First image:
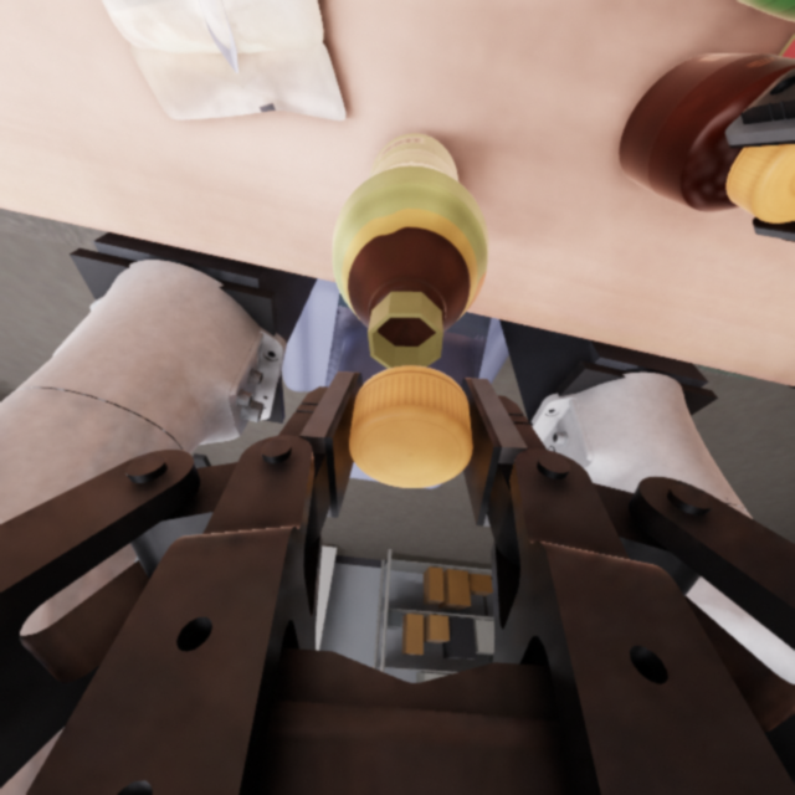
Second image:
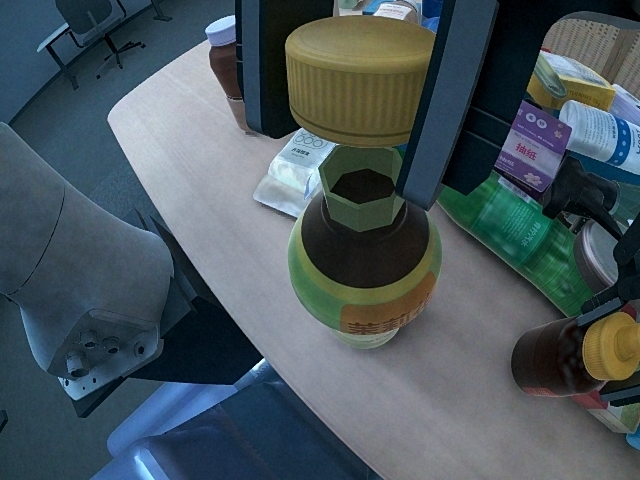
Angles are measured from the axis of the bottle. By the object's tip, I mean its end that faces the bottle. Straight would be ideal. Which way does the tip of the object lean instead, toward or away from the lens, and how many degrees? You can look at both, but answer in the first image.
Away from the lens, 7.6°
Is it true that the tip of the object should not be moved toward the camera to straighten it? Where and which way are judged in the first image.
No
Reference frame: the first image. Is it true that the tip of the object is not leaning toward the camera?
Yes
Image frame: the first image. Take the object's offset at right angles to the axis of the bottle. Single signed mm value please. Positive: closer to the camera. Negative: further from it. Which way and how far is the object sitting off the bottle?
-2
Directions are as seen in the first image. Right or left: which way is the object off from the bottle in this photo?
It's off to the right.
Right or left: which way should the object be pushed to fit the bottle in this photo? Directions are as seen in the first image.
It should be pushed to the left.
